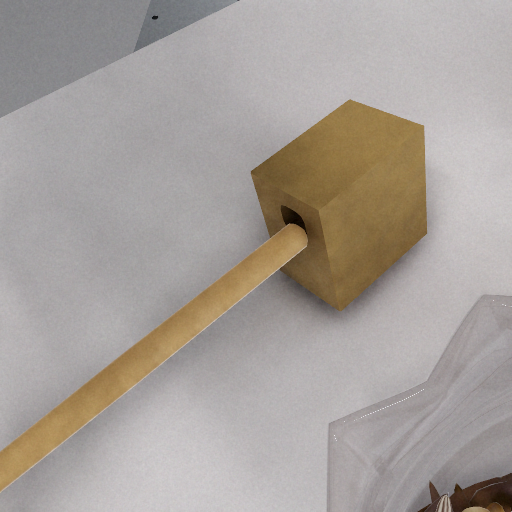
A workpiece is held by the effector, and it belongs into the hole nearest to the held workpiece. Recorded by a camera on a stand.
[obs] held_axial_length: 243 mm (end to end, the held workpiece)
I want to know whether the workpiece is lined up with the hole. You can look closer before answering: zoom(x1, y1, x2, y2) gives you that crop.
zoom(240, 150, 380, 290)
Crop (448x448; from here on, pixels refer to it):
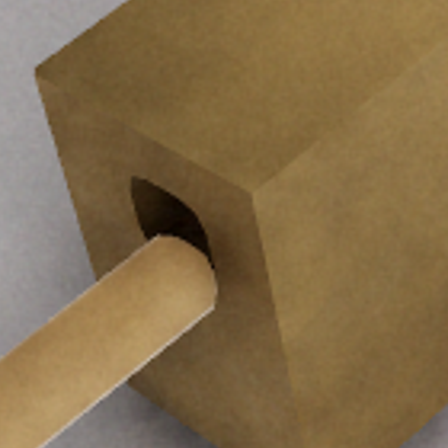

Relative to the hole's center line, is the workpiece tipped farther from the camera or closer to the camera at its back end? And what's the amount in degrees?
1° closer

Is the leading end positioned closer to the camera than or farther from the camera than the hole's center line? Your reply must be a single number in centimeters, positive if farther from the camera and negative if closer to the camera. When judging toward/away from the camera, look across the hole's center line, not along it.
-0.35

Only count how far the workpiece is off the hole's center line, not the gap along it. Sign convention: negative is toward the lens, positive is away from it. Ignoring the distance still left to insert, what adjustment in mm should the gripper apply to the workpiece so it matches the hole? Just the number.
3.5

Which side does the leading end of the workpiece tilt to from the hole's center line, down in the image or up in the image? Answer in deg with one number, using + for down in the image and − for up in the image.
0

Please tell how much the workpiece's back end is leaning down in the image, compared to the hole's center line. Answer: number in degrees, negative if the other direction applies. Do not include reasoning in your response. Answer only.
0

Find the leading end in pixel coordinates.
(193, 265)

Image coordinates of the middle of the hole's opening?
(171, 229)

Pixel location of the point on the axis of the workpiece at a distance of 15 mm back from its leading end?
(68, 364)

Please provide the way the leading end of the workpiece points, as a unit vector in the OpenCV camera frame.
[0.74, -0.58, 0.34]

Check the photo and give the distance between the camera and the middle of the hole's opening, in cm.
16.6 cm

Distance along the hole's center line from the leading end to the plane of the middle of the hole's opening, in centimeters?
0.22 cm

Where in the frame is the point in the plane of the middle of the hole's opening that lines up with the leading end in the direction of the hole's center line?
(210, 251)

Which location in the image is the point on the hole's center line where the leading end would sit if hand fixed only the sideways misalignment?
(154, 243)
